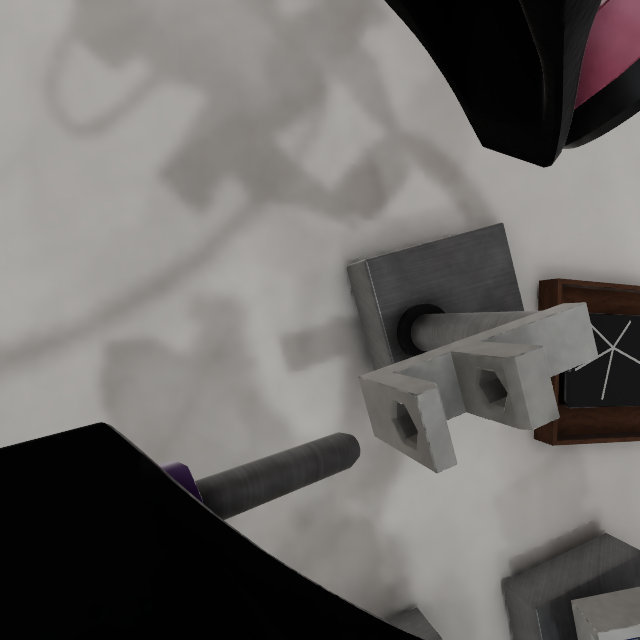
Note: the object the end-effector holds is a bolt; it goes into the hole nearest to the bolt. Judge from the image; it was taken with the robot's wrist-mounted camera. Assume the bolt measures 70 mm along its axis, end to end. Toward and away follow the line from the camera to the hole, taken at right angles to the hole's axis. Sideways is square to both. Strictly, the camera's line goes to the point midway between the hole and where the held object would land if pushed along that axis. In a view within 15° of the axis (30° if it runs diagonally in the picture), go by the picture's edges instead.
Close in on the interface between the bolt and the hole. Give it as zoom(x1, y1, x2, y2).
zoom(210, 310, 460, 560)
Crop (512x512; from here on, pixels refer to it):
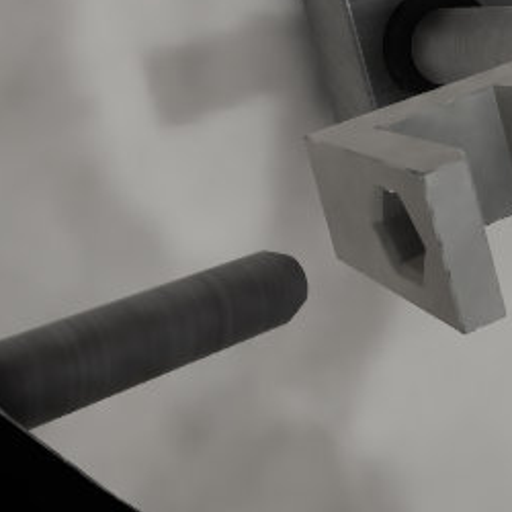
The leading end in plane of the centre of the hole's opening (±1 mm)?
No
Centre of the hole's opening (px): (396, 233)
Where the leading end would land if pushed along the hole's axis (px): (397, 236)
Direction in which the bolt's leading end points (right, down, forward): [0.79, -0.10, 0.61]
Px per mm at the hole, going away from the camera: 3.3
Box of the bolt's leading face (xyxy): [271, 248, 313, 311]
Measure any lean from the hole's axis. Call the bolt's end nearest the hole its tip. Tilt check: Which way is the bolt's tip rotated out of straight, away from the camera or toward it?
The tip is rotated 22° away from the camera.
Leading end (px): (291, 279)
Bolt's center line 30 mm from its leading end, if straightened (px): (22, 389)
